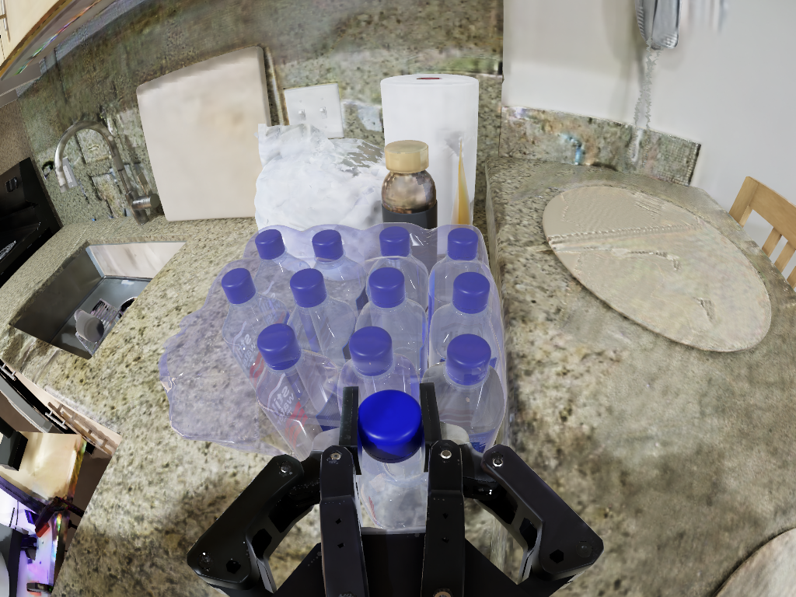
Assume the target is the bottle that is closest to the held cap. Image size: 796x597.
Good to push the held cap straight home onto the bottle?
Not yet. Swing the held cap's upper end 5° closer to the camera, pivoting on its lower end. Shift the held cap 5.7 mm right. Then slide it straight on.
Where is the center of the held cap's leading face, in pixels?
[391, 436]
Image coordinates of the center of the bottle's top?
[405, 447]
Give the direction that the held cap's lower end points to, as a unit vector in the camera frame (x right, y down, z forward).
[0.06, 0.80, 0.60]
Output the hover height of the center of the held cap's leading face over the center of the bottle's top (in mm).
15.5
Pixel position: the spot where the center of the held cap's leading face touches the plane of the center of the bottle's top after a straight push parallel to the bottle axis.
[394, 449]
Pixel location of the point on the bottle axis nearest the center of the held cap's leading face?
[403, 434]
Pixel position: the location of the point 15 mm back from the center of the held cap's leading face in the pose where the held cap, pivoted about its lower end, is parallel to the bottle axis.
[389, 422]
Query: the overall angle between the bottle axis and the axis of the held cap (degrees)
5
